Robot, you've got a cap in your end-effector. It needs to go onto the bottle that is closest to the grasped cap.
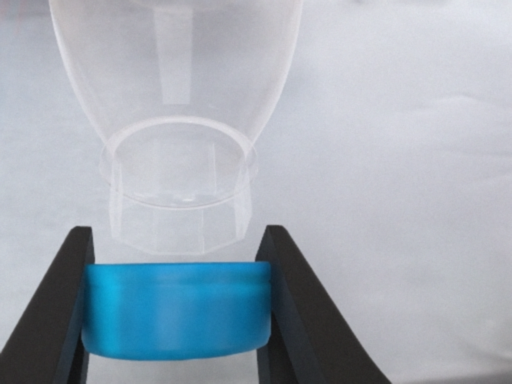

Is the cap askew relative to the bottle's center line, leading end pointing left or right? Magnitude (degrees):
right, 1°
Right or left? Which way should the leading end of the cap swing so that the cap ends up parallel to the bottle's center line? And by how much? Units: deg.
left, 1°
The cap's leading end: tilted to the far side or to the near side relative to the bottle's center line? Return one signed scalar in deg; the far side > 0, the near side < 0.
-24
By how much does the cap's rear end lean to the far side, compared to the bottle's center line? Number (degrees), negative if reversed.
24
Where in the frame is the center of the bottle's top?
x=181, y=226
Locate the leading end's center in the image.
x=179, y=263
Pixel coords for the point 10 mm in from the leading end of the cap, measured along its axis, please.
x=178, y=320
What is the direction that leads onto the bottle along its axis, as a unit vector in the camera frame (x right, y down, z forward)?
[-0.08, -0.85, 0.52]
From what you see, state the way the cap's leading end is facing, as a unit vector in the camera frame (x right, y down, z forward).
[-0.02, -0.99, 0.14]
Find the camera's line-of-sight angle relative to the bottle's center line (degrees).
62°
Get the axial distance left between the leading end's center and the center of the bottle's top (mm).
8 mm
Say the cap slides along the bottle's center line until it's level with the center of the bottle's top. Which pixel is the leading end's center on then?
x=179, y=225
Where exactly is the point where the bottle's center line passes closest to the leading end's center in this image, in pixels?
x=181, y=263
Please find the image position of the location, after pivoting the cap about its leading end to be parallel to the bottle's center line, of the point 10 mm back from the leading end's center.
x=179, y=317
